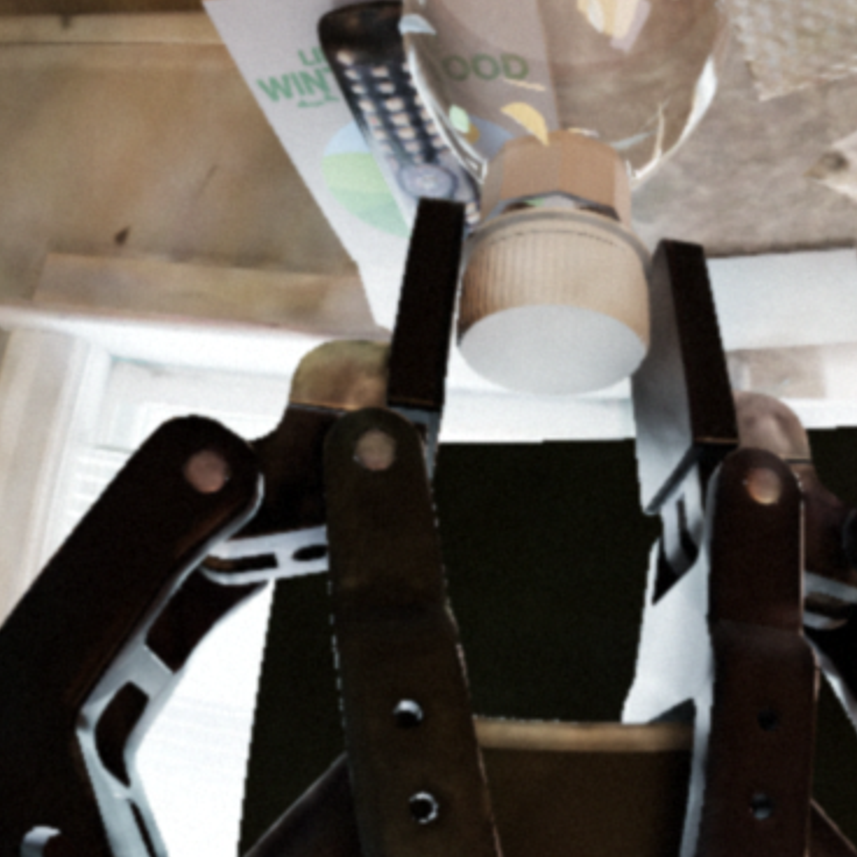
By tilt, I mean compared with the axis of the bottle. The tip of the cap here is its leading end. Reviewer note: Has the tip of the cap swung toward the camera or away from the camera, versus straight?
The tip has swung 6° away from the camera.
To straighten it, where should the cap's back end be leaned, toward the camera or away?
It should be leaned away from the camera.
